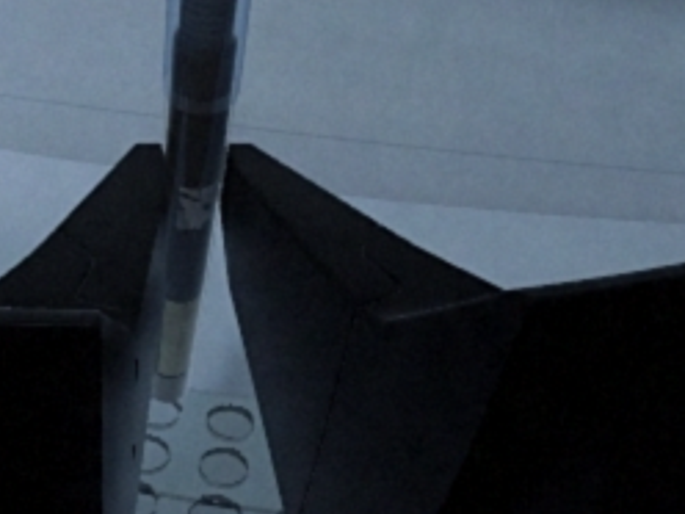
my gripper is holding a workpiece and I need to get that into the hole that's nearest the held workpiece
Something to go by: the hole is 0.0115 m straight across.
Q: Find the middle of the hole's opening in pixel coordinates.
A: (145, 451)

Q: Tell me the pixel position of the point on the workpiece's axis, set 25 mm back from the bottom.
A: (174, 329)

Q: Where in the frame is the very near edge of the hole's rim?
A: (142, 470)

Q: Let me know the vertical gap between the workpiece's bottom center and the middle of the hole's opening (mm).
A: 21.6

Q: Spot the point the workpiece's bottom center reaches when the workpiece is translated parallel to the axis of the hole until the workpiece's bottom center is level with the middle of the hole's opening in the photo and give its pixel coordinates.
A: (157, 450)

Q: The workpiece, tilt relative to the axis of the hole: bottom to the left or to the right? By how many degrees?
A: 1 degree right

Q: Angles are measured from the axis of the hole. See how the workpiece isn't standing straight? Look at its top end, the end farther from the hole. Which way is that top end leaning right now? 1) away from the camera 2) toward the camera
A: 2

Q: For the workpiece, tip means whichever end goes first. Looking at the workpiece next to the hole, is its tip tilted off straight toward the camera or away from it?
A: Its tip is tilted off away from the camera.
